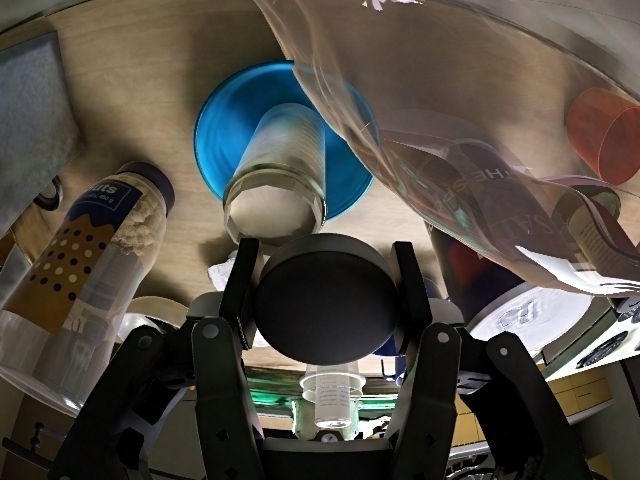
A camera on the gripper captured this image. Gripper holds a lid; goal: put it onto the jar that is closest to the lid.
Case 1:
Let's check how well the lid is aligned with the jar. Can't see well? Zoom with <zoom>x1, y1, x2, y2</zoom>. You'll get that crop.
<zoom>200, 90, 530, 420</zoom>
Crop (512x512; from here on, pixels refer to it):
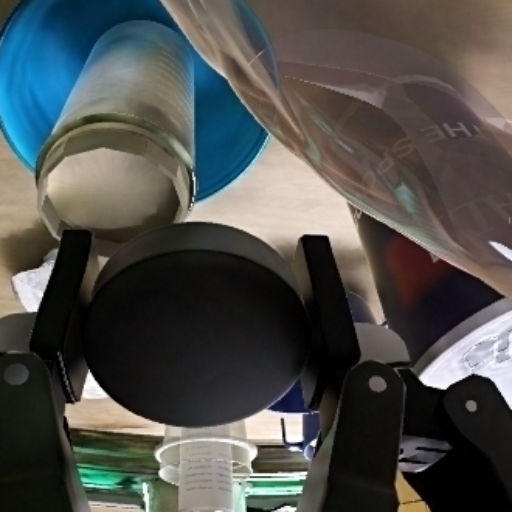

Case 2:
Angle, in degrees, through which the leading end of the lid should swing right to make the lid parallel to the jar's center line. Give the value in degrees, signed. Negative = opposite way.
-2.2

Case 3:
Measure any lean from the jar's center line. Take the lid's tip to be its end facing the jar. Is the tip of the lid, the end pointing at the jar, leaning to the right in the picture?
Yes

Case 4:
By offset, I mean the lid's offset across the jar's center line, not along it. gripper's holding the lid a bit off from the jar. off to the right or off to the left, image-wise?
to the right

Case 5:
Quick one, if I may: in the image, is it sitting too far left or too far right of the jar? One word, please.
right

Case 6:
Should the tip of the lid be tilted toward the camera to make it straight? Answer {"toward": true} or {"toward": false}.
{"toward": true}

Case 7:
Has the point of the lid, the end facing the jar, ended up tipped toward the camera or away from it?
Away from it

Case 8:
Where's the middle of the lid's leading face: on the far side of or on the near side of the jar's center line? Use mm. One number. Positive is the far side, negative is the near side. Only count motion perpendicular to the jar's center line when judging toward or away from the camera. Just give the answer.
0.6
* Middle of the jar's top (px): (110, 208)
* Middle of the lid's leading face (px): (196, 319)
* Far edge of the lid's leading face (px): (182, 394)
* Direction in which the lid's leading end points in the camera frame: [0.01, -0.43, 0.91]
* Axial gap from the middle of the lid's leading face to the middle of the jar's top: 35.5 mm
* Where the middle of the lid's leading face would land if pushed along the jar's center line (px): (195, 218)
